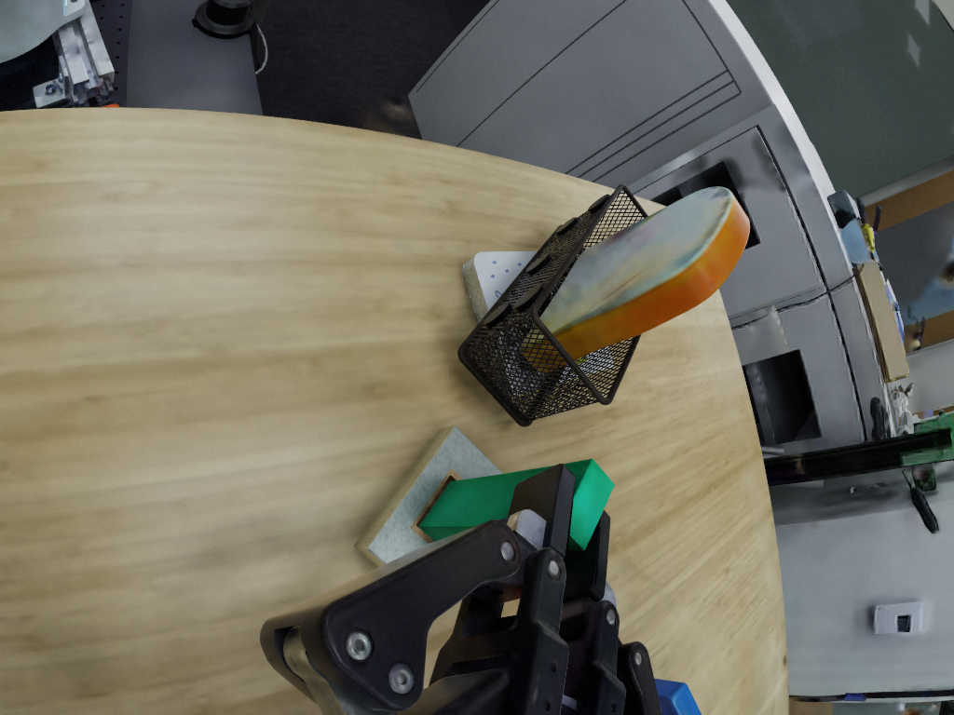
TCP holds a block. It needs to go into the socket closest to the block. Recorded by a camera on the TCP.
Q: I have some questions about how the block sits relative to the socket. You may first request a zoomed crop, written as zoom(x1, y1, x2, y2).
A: zoom(400, 360, 640, 600)
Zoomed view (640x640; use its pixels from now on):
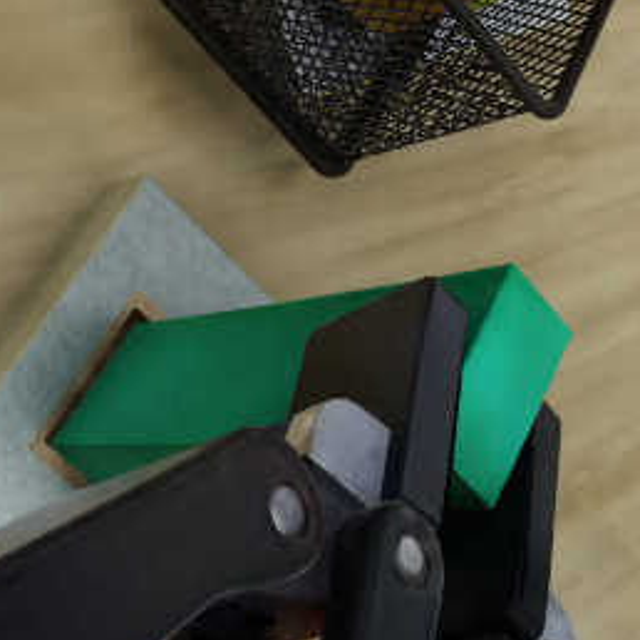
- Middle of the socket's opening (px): (123, 401)
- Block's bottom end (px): (121, 409)
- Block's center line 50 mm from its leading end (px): (303, 399)
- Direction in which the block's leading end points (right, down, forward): [-0.59, 0.28, 0.76]
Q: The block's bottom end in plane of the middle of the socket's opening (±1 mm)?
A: Yes
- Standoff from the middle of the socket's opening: 0.1 cm
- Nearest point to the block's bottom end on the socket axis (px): (126, 401)
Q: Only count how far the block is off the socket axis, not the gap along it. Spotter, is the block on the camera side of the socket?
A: Yes
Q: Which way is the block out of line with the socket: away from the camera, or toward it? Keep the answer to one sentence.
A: It is out of line toward the camera.
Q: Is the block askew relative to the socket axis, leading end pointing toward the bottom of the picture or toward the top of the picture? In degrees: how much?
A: Down, 1°
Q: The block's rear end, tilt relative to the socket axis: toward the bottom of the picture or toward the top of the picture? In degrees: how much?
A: Up, 1°
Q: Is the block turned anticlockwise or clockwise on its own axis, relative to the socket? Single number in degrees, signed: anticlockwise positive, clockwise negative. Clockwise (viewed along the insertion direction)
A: -2
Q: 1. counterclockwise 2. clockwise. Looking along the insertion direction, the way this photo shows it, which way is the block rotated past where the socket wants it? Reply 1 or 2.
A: 2
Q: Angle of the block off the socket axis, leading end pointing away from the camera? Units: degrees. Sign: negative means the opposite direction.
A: -1
